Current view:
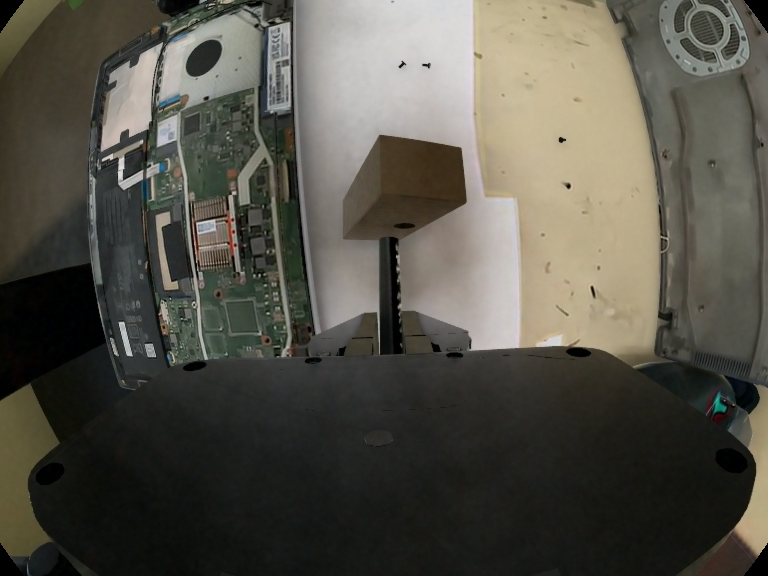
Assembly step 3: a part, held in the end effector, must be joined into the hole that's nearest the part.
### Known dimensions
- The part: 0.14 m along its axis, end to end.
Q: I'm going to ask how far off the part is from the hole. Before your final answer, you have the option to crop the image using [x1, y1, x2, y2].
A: [340, 200, 450, 310]
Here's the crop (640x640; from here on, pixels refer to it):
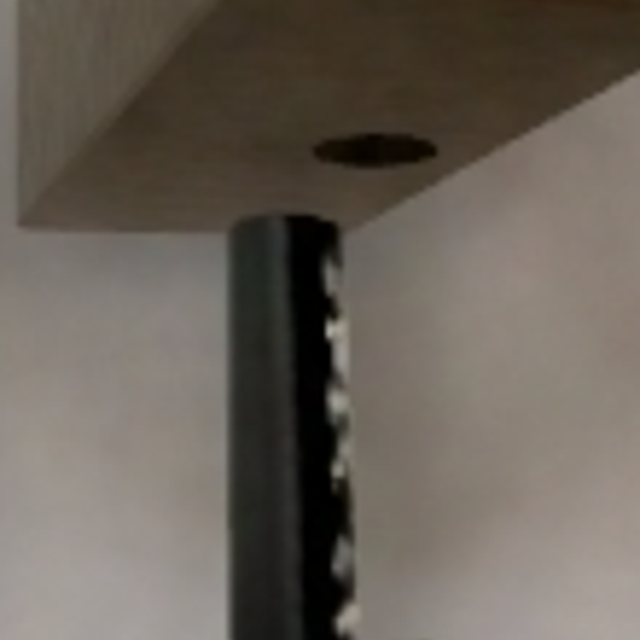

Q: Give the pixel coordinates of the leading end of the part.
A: x=284, y=231

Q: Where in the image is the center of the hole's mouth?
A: x=376, y=151

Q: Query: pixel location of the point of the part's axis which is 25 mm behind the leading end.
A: x=294, y=542

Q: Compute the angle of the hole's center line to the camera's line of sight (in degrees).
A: 77°

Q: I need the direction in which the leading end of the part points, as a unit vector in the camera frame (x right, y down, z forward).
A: [-0.03, -0.99, 0.13]

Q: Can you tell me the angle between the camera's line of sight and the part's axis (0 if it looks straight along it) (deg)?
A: 74°

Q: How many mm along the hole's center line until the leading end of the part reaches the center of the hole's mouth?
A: 6.1 mm

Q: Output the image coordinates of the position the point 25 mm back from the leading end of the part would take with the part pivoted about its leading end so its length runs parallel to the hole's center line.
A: x=292, y=544

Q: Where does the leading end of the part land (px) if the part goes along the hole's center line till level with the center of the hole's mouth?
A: x=282, y=157

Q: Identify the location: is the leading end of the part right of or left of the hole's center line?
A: Left

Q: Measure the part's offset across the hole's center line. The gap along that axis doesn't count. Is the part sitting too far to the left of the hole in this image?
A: Yes

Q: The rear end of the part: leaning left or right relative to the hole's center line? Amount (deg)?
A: 0°

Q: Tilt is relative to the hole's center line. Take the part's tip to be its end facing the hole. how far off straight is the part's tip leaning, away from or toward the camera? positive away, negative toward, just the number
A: +5°

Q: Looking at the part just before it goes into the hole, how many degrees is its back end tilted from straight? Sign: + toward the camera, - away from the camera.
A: +5°

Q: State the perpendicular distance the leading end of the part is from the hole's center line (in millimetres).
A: 7.6 mm
